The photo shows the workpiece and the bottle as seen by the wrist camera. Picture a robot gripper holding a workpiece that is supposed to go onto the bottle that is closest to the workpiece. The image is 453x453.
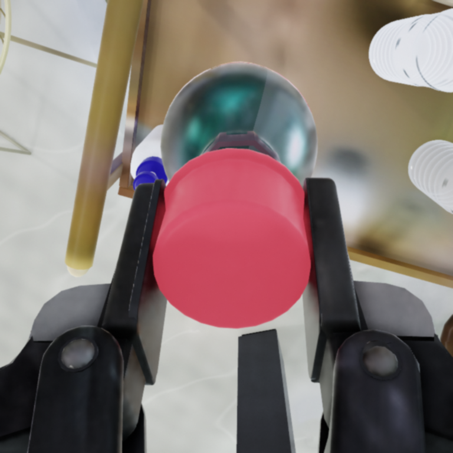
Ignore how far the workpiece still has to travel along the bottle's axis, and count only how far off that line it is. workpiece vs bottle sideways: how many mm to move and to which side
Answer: 1 mm, right

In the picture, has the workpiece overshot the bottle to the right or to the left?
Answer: It has overshot to the left.

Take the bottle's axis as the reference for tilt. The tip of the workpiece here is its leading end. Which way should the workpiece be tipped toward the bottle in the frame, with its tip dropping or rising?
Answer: dropping

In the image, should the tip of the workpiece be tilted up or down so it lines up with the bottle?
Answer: down

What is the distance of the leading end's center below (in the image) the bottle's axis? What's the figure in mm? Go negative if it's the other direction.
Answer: 0

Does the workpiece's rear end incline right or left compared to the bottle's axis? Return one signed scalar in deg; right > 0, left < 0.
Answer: -1

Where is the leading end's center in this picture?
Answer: (234, 215)

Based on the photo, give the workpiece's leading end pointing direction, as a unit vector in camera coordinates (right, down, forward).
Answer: [0.04, -0.53, 0.84]

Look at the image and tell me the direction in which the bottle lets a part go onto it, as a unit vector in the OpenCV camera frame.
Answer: [0.03, -0.34, 0.94]

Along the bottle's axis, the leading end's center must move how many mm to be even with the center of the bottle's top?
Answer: Hard to tell when looking along the axis: roughly 17 to 32 mm. A side view would help.
